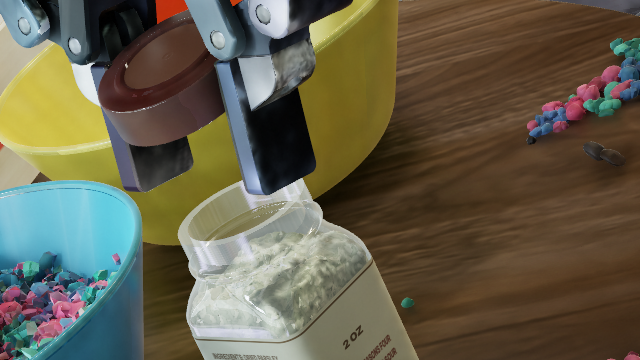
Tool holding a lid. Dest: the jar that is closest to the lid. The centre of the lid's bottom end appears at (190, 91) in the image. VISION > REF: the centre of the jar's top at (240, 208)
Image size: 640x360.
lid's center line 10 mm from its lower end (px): (172, 63)
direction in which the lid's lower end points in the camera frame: [0.47, 0.73, 0.49]
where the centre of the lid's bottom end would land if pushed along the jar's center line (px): (244, 203)
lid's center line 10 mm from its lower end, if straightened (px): (175, 59)
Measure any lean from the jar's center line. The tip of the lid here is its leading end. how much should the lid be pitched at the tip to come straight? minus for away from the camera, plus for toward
+7°
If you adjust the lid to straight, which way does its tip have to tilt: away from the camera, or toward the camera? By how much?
Toward the camera, 7 degrees
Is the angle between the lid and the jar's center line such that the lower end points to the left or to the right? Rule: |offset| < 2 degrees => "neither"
right
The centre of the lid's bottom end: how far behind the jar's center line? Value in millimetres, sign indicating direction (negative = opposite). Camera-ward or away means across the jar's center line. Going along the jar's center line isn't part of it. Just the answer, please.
+2.1
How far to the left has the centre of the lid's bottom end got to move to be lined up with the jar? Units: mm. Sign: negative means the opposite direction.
+1.6
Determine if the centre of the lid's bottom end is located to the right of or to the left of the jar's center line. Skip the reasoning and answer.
right
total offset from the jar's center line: 2.6 mm
